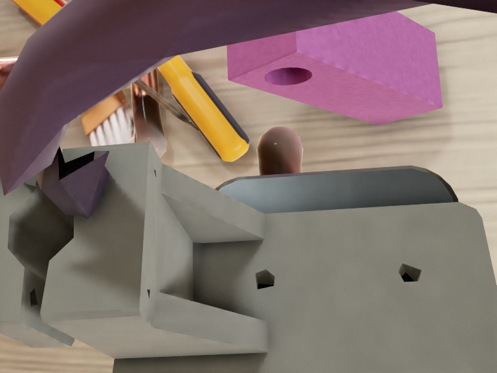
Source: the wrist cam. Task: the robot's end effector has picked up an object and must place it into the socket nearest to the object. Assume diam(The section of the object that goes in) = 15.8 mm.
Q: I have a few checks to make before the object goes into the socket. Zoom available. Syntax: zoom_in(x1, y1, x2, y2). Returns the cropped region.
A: zoom_in(170, 10, 330, 170)
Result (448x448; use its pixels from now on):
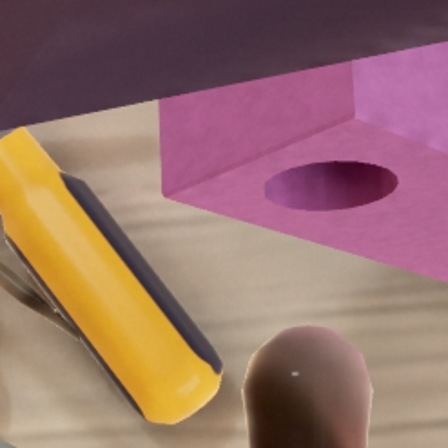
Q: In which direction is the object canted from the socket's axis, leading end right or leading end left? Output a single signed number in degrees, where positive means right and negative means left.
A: -1
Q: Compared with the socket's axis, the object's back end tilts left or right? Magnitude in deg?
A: Right, 1°
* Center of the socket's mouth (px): (330, 186)
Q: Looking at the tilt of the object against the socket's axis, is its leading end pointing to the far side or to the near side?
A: Far side
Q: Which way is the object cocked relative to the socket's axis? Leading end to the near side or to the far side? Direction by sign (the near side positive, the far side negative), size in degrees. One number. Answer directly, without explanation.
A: -7
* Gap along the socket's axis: 18 mm
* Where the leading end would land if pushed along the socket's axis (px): (296, 189)
